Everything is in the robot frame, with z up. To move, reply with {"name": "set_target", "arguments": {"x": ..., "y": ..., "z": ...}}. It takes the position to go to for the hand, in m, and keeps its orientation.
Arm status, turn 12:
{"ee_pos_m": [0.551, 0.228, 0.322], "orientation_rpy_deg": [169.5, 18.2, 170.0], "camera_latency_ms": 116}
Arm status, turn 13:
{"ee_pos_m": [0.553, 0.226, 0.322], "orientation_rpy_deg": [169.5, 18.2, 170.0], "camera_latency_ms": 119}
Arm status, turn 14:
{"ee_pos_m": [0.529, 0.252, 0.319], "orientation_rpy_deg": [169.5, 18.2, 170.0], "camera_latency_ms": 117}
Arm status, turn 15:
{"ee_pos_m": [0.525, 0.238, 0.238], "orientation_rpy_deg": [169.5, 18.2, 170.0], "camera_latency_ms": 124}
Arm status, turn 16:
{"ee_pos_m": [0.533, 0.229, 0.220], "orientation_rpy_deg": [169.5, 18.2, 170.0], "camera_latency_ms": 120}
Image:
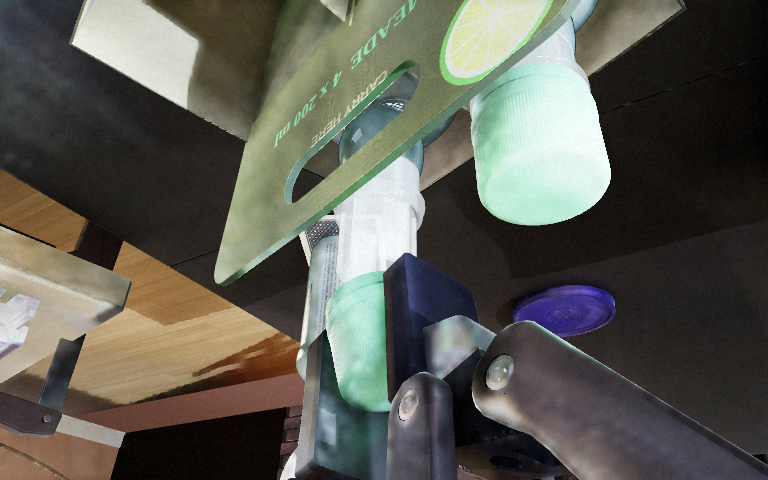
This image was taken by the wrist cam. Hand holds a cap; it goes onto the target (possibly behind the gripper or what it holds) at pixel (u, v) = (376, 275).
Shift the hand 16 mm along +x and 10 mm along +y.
{"name": "set_target", "arguments": {"x": 0.549, "y": 0.239, "z": 0.220}}

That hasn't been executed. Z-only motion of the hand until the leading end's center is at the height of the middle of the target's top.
{"name": "set_target", "arguments": {"x": 0.533, "y": 0.229, "z": 0.212}}

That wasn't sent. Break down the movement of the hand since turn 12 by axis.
[-0.018, 0.001, -0.102]
